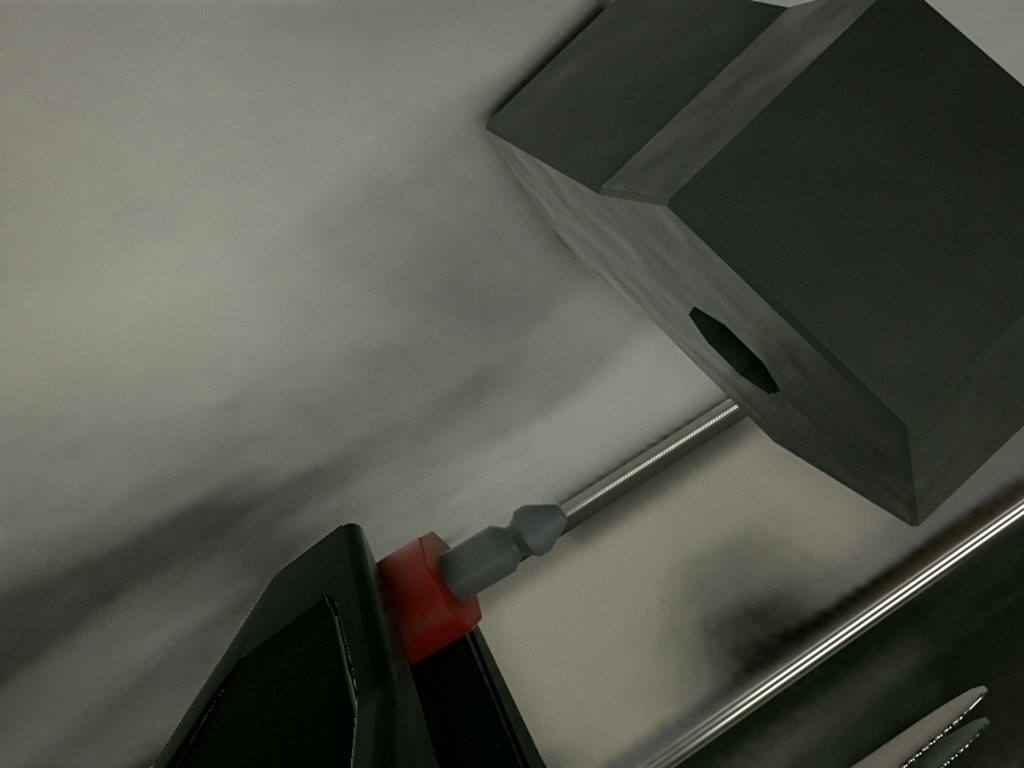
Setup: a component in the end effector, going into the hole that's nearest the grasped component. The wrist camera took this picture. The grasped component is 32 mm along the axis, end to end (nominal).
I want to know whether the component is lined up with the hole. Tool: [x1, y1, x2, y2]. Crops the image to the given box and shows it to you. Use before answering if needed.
[270, 148, 890, 768]
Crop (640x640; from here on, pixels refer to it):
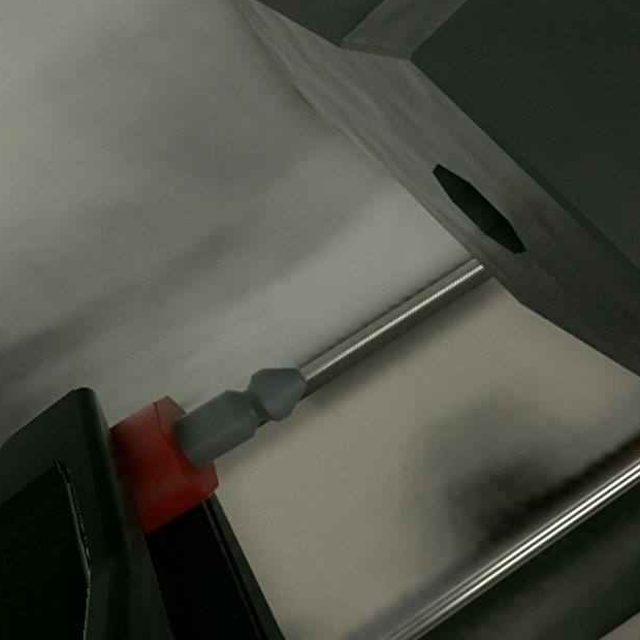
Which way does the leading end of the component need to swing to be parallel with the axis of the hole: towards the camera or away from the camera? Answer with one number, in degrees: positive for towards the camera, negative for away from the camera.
-6
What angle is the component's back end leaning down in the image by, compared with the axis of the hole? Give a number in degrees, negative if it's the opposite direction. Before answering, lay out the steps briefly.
Leading end at (302, 375)
20 mm back along its center line: (152, 464)
If it were straight, that would be at (171, 502)
The difference has a component of 40.1 px up in the image
At about 9.07 px/mm, that's 40.1 / 9.07 = 4.4 mm
Its back end leans asin(4.4 / 20) = 13° that way, so its leading end points down in the image
Final answer: -13
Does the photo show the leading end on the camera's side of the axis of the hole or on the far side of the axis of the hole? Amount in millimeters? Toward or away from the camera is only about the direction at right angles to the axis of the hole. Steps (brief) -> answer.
Leading end at (302, 375), hole at (477, 209)
Gap along the axis ≈ 25.6 mm
Pushed straight in, it lands at (471, 214)
Its miss has a component of 7.4 px away from the camera
Scale that way ≈ 1.96 px/mm
Offset = 7.4 / 1.96 = 3.8 mm
Final answer: Far side, 3.8 mm
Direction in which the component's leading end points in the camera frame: [0.84, -0.53, -0.14]
